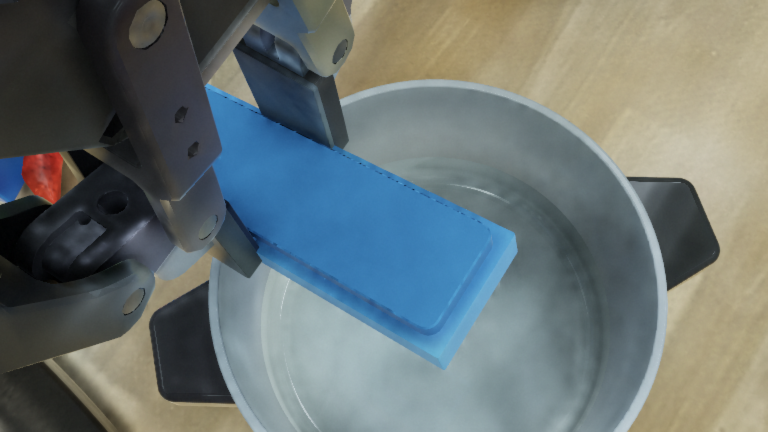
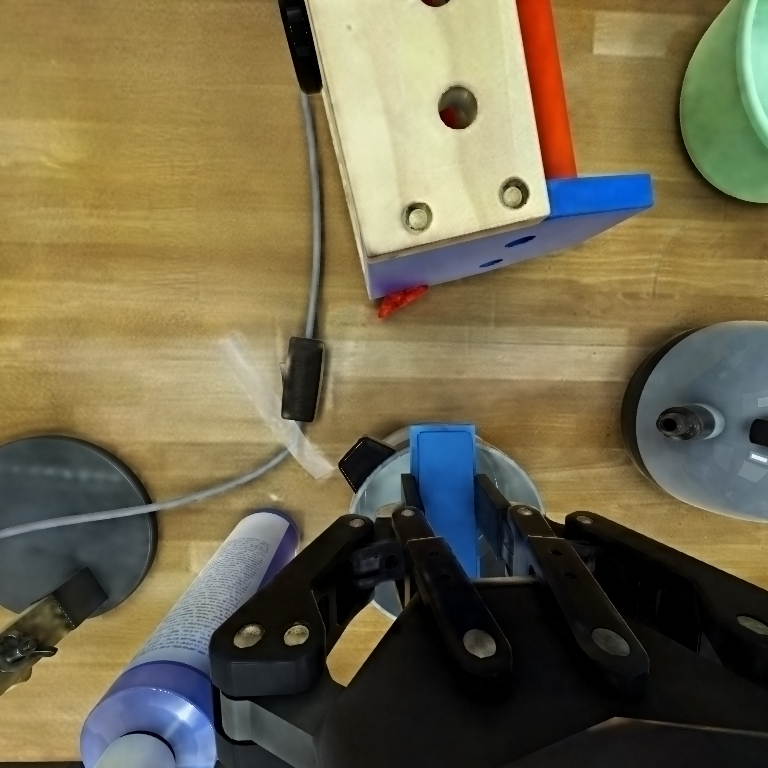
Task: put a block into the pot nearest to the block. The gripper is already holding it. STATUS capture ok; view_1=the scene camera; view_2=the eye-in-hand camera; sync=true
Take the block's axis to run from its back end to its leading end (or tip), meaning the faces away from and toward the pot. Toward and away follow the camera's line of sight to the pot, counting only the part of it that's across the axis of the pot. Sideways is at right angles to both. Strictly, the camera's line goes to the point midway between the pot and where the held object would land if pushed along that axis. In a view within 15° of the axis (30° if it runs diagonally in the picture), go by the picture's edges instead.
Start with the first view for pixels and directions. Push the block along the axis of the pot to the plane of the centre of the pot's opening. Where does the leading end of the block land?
[327, 253]
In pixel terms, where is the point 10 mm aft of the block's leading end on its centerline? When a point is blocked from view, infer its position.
[299, 198]
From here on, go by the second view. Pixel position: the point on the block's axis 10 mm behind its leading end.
[446, 525]
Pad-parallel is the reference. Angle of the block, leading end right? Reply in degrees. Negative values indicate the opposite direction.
-1
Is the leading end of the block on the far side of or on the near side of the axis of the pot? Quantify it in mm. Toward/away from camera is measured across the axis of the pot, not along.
near side, 30 mm
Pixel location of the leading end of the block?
[441, 518]
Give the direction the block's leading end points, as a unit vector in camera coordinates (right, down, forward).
[-0.02, 0.08, 1.00]
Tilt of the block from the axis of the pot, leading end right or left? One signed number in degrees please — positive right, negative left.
-4
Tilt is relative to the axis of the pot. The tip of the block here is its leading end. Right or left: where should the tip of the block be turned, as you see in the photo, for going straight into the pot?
right
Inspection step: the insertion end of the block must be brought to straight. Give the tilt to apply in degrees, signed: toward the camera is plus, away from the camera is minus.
10°
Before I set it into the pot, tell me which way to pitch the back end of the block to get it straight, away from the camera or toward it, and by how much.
Away from the camera by 10°
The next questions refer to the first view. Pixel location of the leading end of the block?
[312, 217]
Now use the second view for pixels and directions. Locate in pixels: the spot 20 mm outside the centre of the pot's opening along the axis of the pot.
[454, 560]
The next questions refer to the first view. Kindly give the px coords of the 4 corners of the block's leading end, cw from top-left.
[209, 97], [518, 251], [444, 371], [137, 188]
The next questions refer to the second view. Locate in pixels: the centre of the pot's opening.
[446, 539]
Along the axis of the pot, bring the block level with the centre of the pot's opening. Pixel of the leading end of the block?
[432, 493]
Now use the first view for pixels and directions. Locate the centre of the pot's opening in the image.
[433, 279]
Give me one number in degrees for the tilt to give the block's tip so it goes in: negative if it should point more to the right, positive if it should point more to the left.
+8°
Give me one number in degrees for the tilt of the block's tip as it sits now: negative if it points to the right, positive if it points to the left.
-8°
